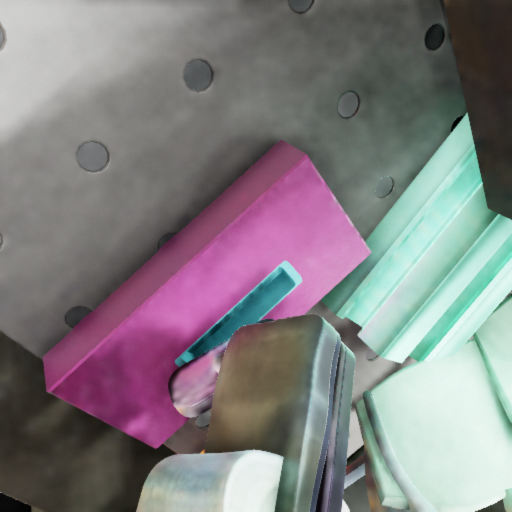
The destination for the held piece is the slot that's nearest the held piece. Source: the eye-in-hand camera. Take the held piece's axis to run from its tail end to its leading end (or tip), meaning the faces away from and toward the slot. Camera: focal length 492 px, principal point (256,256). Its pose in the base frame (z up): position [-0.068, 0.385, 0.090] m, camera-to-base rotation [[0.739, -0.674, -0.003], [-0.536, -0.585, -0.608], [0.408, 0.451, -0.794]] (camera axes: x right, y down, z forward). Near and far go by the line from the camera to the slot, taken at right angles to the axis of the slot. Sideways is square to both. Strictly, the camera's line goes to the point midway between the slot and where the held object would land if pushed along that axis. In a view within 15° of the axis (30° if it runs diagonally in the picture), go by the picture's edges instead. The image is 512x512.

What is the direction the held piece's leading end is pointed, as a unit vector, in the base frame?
[0.08, -0.02, -1.00]
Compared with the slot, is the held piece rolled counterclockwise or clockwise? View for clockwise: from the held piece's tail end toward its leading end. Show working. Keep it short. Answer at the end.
Across its leading end, its midline runs from (171,378) to (272,319)
Matched to the slot, that would run from (178,384) to (266,312)
So it's rolled about 12° clockwise
Answer: clockwise
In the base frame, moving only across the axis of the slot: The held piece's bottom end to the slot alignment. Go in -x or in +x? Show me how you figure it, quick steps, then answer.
Move right ≈ 6.6 mm, along [0.98, -0.21, 0.00]
Move away from the camera ≈ -0.3 mm, along [-0.21, -0.98, 0.00]
x: 6.6 × 0.98 + -0.3 × -0.21 = 6.5 mm
Answer: +x
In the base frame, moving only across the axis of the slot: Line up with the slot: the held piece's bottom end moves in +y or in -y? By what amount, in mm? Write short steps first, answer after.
Move right ≈ 6.6 mm, along [0.98, -0.21, 0.00]
Move away from the camera ≈ -0.3 mm, along [-0.21, -0.98, 0.00]
y: 6.6 × -0.21 + -0.3 × -0.98 = -1.1 mm
Answer: 1.1 mm -y
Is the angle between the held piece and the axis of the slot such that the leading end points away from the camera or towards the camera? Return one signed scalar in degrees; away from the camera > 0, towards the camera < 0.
0
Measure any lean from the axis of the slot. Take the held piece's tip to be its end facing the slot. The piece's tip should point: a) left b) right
a
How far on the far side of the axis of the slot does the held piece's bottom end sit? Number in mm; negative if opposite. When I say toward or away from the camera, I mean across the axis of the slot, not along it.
0.3
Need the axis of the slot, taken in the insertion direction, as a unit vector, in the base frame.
[0.00, 0.00, -1.00]
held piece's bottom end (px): (222,348)
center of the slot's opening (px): (239,320)
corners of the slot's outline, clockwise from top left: (180,357), (280,265), (297,284), (200,372)
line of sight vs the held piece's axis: 44 degrees
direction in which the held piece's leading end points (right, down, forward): [-0.34, -0.49, 0.80]
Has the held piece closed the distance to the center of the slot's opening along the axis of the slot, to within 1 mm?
no
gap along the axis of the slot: 4.3 mm
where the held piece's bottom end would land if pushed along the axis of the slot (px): (215,337)
